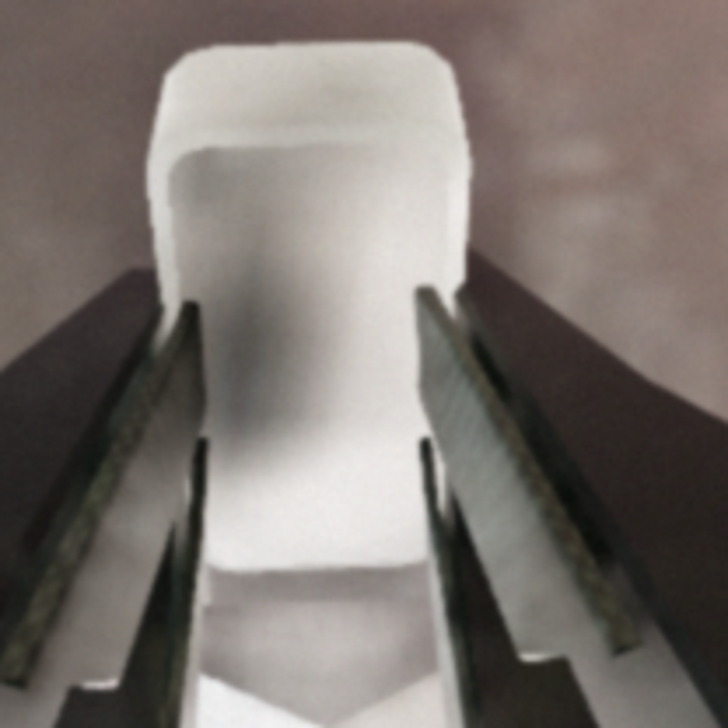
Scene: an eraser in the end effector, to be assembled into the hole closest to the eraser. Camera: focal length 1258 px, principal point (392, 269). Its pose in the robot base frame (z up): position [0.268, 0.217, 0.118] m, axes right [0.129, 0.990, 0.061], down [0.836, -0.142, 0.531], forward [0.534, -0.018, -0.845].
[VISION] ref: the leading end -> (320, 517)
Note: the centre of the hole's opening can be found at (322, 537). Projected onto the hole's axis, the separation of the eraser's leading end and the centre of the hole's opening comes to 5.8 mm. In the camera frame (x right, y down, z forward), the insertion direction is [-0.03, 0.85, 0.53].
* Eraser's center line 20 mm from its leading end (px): (313, 338)
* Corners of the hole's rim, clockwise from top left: (197, 482), (443, 477), (461, 598), (184, 605)
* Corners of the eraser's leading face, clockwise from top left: (215, 467), (424, 461), (435, 572), (205, 580)
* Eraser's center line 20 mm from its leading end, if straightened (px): (319, 328)
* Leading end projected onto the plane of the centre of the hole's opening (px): (320, 565)

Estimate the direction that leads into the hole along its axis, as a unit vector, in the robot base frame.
[0.99, -0.16, 0.00]

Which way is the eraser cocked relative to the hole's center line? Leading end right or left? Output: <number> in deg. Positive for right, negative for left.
+1

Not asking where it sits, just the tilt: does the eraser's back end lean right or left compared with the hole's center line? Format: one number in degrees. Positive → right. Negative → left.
-1

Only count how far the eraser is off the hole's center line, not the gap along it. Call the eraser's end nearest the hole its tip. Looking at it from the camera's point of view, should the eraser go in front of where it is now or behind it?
behind

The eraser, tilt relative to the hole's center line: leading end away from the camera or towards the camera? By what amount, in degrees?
4° away

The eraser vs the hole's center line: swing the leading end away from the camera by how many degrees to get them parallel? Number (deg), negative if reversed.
-4

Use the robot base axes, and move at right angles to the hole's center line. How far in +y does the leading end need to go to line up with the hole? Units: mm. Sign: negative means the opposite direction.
+0.2
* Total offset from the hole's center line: 3.6 mm
